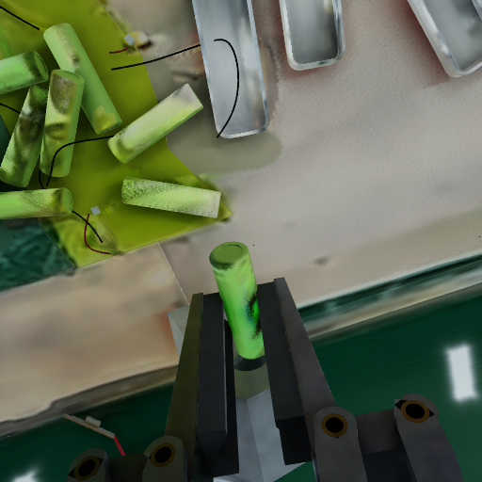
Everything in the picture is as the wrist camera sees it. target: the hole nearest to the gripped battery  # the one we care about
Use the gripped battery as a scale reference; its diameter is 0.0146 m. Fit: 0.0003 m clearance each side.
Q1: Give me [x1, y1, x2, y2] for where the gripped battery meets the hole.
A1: [140, 210, 340, 410]
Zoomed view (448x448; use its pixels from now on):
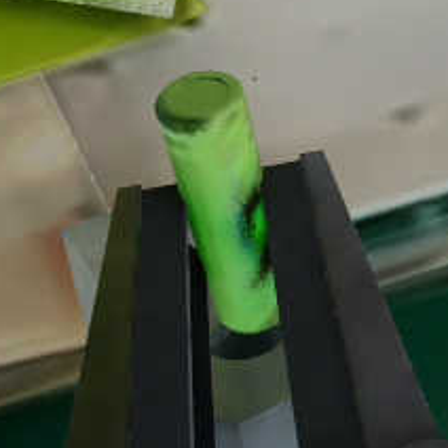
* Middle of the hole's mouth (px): (245, 336)
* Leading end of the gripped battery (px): (253, 304)
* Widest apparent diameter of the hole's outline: 81 px
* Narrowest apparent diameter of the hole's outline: 43 px
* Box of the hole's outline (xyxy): [205, 314, 284, 360]
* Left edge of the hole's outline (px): (205, 345)
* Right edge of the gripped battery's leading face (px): (290, 295)
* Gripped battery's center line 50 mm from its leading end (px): (200, 105)
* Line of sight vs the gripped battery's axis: 40°
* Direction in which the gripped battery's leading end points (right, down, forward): [0.19, 0.79, 0.58]
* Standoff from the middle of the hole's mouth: 4 mm
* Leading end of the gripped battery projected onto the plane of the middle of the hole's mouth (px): (256, 322)
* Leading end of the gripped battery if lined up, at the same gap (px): (241, 318)
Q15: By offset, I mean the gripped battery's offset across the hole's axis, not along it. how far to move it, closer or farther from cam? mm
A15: closer, 4 mm
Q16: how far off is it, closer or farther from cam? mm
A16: farther, 4 mm
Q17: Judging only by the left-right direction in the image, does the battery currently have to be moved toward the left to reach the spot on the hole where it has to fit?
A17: Yes
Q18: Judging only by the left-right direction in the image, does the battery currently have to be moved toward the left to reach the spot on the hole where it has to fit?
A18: Yes
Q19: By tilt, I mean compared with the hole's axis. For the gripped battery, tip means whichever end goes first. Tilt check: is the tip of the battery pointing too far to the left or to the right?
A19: right
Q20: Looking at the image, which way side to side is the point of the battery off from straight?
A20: Right
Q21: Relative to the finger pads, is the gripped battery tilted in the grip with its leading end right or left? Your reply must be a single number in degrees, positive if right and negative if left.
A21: 0
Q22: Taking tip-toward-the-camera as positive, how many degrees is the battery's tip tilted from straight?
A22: -21 degrees
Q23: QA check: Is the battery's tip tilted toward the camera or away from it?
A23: The tip is tilted 21° away from the camera.
